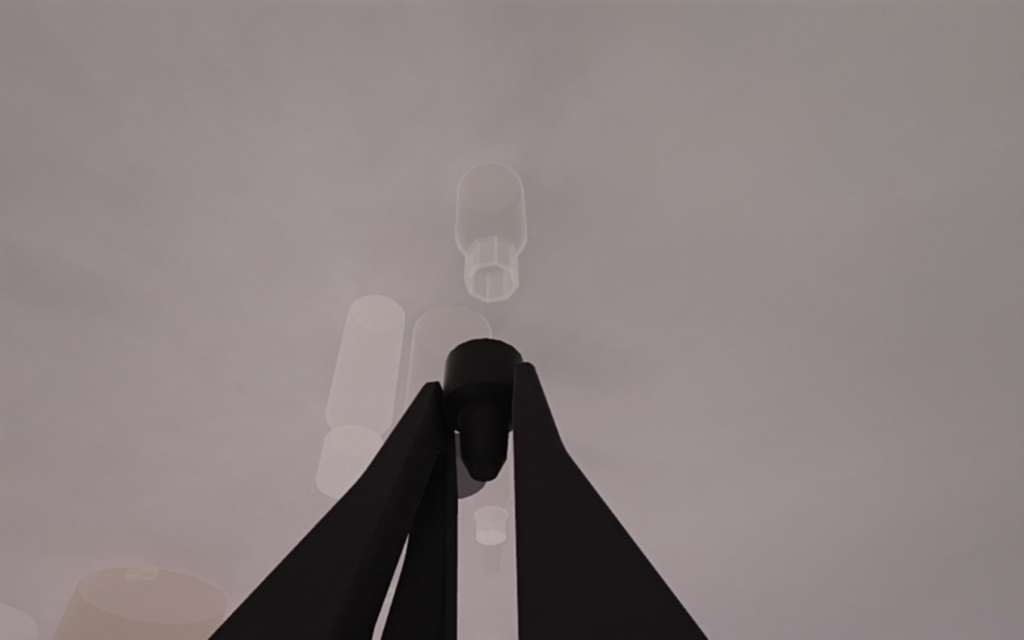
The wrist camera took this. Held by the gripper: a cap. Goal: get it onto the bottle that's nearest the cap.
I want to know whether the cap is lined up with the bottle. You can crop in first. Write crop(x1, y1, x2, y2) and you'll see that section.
crop(320, 200, 670, 550)
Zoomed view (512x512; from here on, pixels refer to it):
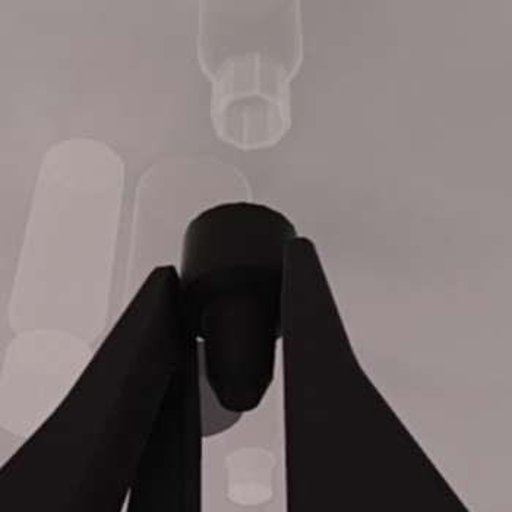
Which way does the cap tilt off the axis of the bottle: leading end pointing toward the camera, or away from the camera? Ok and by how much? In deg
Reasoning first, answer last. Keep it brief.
If it were straight, the cap would be seen about 48° from end-on
It's seen about 45° from end-on
Its tail end leans 48 - 45 = 3° toward the camera, so its leading end points away from the camera
So: 3° away
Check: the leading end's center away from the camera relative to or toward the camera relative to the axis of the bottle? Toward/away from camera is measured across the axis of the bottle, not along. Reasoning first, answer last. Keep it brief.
Leading end at (241,244), bottle at (250,121)
Gap along the axis ≈ 24.4 mm
Pushed straight on, it lands at (240,141)
Its miss has a component of 20.3 px away from the camera
Scale that way ≈ 4.32 px/mm
Offset = 20.3 / 4.32 = 4.7 mm
So: away
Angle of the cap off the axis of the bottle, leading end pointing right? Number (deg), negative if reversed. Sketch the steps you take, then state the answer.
Leading end at (241,244)
20 mm back along its center line: (238,345)
If it were straight, that would be at (241,350)
The difference has a component of 3.0 px left
At about 7.1 px/mm, that's 3.0 / 7.1 = 0.4 mm
Its tail end leans asin(0.4 / 20) = 1° that way, so its leading end points right
So: +1
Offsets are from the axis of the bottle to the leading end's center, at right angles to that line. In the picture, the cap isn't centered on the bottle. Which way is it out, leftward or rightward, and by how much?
Leftward, 1.8 mm
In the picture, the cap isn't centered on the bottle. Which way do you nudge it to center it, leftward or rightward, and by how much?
Rightward, 1.8 mm
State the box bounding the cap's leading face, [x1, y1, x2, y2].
[183, 202, 299, 283]
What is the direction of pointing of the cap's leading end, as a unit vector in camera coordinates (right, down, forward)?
[-0.01, -0.66, 0.76]
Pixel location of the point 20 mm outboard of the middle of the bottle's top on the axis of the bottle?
(252,203)
